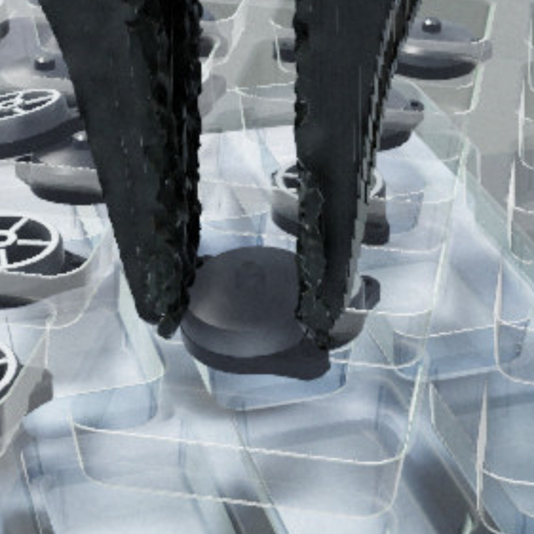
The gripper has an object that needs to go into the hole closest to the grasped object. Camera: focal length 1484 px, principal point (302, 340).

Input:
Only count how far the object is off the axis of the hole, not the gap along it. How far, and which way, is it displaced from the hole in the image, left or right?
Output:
1 mm right
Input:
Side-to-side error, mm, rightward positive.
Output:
1 mm
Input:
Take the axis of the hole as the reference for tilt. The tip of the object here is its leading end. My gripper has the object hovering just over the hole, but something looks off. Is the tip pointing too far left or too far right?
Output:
Too far right.
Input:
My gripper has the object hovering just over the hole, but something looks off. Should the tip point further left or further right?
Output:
Further left.
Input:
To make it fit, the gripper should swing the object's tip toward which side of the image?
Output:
Left
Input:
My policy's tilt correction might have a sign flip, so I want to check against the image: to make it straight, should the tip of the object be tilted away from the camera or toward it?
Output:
The tip should be tilted toward the camera.
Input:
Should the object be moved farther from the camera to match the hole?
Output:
No
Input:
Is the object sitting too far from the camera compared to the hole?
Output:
Yes
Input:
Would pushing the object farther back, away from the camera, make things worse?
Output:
Yes
